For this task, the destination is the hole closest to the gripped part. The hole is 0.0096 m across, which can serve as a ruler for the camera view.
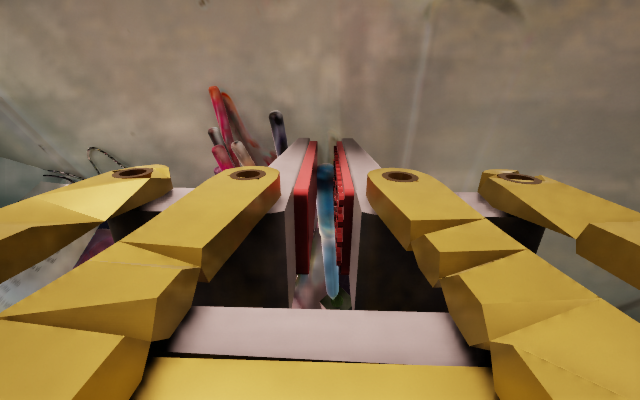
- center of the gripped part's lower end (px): (333, 298)
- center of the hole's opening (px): (336, 300)
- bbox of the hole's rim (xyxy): [330, 294, 343, 307]
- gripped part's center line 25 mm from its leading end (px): (332, 284)
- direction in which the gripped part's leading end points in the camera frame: [0.06, 0.66, 0.75]
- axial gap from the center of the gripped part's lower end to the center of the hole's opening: 5 mm

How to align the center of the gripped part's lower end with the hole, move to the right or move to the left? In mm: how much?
right, 3 mm

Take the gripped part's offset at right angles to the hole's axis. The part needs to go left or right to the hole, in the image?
Right

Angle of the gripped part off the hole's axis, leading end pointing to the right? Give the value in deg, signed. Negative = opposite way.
-4

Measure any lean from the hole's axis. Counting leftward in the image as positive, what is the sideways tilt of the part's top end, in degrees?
-4°

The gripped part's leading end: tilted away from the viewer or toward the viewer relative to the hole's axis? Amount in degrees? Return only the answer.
away, 1 deg
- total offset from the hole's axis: 3 mm
